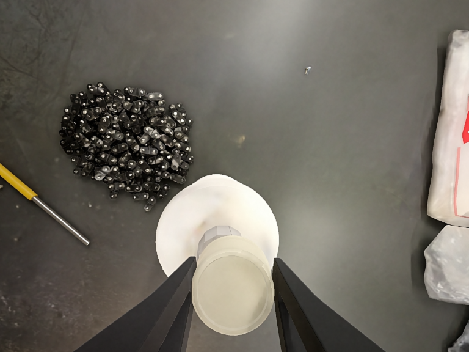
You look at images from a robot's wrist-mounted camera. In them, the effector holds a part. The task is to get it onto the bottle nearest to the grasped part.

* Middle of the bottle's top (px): (223, 261)
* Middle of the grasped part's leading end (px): (233, 271)
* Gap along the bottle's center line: 8.3 mm
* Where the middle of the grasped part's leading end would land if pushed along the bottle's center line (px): (231, 264)

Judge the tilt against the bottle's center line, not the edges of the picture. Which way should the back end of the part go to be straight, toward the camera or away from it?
Away from the camera, by 8°.

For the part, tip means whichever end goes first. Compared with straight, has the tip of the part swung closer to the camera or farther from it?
farther

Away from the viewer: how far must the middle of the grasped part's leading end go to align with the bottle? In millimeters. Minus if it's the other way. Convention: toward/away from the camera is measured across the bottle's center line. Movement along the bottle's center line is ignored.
-3.2

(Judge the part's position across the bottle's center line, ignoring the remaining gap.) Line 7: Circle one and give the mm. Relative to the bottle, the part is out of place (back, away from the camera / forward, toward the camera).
Back, away from the camera, 3.2 mm

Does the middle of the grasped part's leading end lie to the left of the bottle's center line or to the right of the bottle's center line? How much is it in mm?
4.2 mm right
